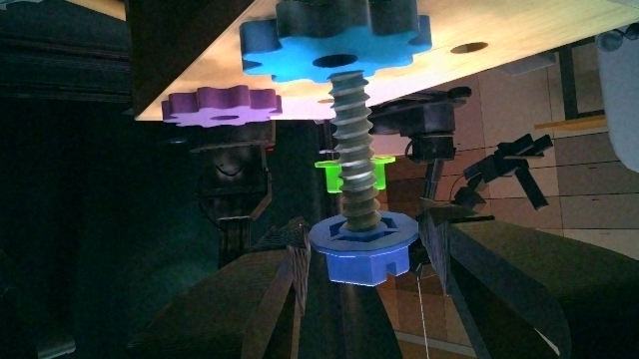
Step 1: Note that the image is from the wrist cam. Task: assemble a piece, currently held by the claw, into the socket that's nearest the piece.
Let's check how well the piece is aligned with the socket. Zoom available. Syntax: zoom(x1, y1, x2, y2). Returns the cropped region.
zoom(230, 0, 440, 210)
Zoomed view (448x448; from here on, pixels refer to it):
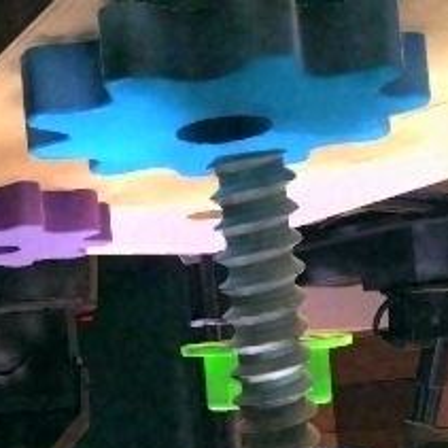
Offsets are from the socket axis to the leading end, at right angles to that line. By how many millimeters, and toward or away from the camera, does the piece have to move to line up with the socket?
3 mm away from the camera.
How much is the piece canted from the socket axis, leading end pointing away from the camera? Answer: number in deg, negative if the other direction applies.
-14
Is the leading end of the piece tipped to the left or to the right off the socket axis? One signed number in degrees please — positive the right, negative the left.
0
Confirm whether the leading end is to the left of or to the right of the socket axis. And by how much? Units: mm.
Right, 3 mm
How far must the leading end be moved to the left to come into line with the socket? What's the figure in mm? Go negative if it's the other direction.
3
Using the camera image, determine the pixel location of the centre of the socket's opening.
(224, 130)
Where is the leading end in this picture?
(245, 152)
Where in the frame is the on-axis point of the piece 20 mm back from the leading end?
(260, 302)
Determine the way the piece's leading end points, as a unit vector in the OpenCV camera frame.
[-0.12, -0.96, -0.24]
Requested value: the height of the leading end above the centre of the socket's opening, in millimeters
4 mm
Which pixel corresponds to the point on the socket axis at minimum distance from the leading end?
(226, 159)
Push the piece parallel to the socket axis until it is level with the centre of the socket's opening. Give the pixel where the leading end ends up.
(242, 122)
